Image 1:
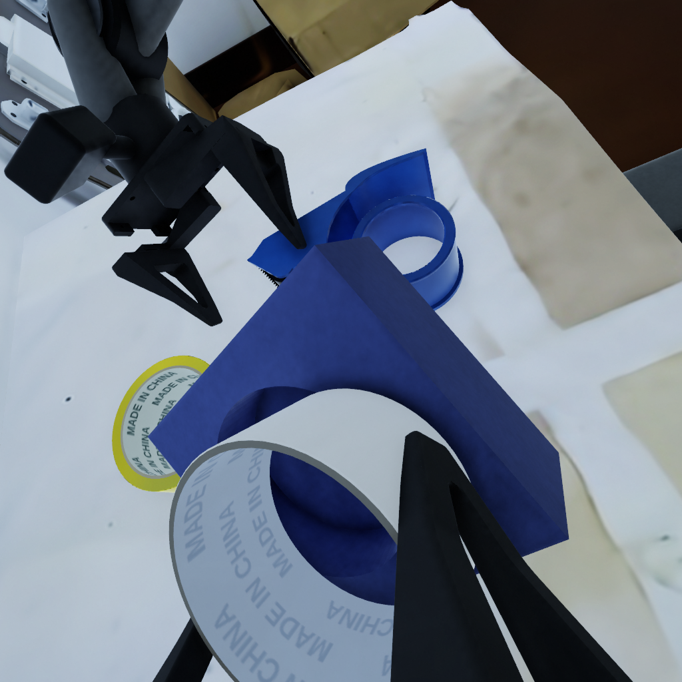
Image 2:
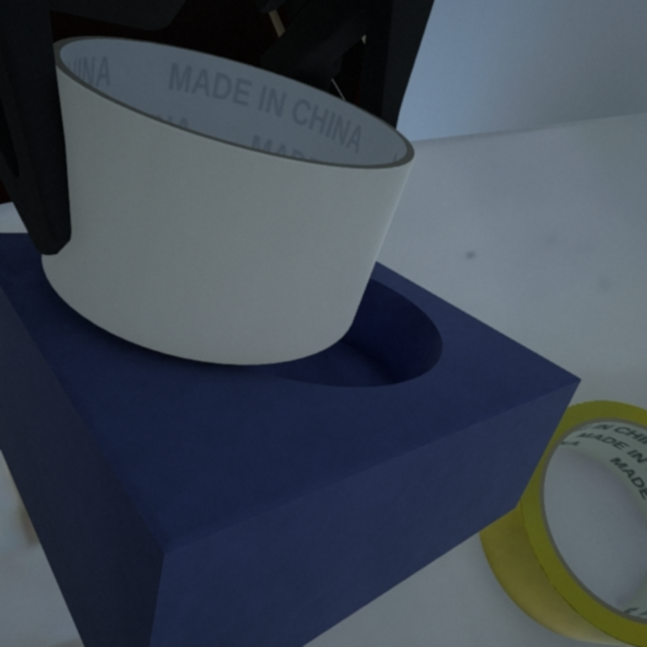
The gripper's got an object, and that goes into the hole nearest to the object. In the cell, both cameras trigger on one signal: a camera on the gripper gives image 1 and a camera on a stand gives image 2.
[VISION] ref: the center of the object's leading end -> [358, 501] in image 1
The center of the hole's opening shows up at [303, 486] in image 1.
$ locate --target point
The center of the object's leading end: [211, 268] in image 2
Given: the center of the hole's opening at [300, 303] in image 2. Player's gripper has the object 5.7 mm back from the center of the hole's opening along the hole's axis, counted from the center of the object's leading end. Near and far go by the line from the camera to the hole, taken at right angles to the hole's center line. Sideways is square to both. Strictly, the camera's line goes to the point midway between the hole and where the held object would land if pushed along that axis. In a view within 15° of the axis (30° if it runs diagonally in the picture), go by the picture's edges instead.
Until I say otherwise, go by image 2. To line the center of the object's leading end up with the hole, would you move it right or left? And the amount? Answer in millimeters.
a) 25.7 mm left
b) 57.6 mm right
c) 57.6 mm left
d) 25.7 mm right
d
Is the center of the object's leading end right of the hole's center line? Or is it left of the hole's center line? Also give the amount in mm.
Left, 25.7 mm
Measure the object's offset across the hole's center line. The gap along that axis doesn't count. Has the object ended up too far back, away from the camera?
No
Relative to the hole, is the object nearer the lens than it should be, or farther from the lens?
Nearer
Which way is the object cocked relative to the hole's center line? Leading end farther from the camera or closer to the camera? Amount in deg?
Farther, 7°
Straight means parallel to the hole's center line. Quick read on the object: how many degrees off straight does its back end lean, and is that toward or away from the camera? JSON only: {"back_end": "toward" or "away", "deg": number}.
{"back_end": "toward", "deg": 7}
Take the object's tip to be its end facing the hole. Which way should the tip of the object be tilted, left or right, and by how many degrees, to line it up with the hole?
Right, 3 degrees
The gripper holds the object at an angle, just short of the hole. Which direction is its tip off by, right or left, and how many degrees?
Left, 3 degrees
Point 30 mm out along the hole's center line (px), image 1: [257, 541]
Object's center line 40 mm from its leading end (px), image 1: [293, 580]
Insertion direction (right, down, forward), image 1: [0.40, -0.28, 0.87]
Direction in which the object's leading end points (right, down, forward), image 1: [0.46, -0.16, 0.87]
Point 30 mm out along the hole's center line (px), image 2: [325, 199]
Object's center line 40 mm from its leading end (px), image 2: [242, 118]
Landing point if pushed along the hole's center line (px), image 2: [207, 287]
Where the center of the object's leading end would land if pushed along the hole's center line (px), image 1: [364, 491]
